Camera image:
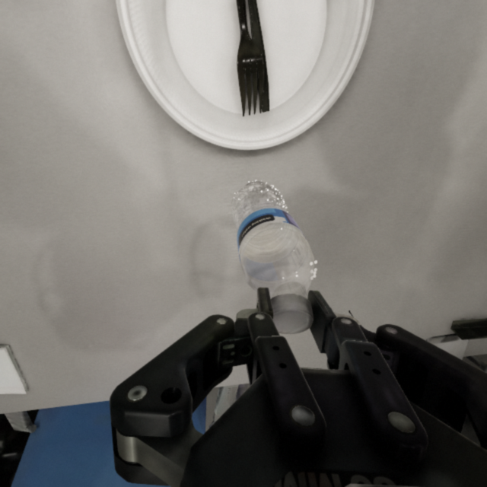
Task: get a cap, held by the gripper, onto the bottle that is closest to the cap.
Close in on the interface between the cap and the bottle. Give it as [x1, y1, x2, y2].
[230, 240, 330, 340]
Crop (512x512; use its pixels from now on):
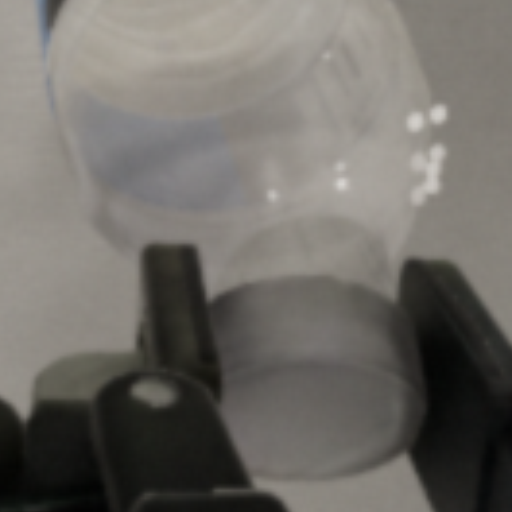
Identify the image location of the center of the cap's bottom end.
(296, 340)
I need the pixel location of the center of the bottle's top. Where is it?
(319, 331)
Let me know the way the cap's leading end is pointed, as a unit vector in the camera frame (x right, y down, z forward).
[0.04, -0.68, 0.73]
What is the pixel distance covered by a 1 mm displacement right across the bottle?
7.6
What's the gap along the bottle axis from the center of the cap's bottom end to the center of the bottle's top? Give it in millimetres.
5.3 mm
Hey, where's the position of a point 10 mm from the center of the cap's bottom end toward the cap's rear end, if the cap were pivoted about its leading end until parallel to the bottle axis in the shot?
(316, 399)
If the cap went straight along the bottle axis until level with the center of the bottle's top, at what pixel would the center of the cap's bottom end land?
(286, 311)
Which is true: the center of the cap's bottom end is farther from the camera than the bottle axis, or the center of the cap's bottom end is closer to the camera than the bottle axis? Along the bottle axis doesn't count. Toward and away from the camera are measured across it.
Closer
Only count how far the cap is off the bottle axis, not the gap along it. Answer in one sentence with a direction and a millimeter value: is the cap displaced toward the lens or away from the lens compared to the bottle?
It is displaced 5.3 mm toward the lens.
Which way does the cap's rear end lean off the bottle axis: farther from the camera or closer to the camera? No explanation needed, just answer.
Farther
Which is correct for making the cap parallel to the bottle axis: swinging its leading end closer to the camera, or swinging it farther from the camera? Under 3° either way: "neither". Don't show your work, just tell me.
Farther
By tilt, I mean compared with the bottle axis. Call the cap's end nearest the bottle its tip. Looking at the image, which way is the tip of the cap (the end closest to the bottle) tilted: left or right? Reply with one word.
right
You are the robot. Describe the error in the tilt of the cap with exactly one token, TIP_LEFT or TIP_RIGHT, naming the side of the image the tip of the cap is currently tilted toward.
TIP_RIGHT
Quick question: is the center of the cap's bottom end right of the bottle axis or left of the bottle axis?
Left
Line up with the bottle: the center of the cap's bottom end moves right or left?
Right
